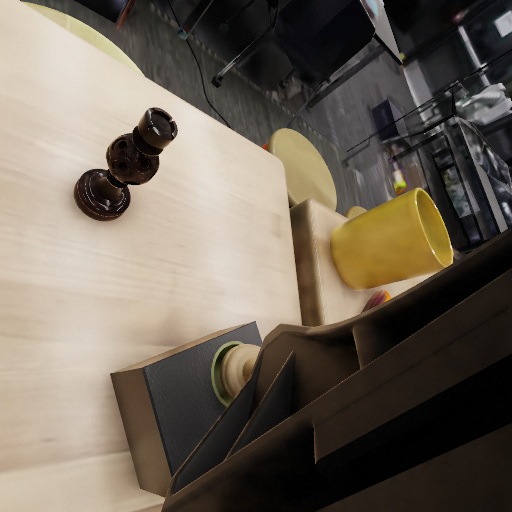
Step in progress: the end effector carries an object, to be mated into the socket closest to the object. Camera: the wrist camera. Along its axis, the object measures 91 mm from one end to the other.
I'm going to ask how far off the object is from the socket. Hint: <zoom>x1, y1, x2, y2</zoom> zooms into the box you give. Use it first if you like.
<zoom>190, 310, 330, 450</zoom>
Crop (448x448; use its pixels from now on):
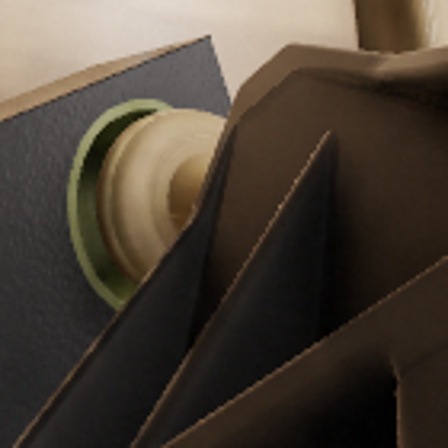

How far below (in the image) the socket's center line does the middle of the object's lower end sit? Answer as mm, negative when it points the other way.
-0.1

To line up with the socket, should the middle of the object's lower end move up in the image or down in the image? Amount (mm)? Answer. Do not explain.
Down, 0.1 mm

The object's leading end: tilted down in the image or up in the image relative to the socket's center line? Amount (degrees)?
Up, 1°

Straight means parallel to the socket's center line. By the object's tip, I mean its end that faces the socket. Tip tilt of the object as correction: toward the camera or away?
As correction, the tip should be tilted 16° toward the camera.

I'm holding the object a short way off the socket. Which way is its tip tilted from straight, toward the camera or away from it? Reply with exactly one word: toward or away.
away

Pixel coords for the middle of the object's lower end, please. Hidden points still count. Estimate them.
[174, 202]

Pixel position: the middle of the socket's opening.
[151, 205]

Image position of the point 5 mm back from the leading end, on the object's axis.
[187, 201]

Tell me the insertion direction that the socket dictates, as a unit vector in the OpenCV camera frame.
[-0.68, 0.31, 0.66]

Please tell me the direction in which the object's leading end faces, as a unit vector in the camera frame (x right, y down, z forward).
[-0.46, 0.32, 0.83]

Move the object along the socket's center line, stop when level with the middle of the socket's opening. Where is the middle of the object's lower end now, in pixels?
[157, 204]

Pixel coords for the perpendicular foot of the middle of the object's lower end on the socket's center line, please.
[167, 204]
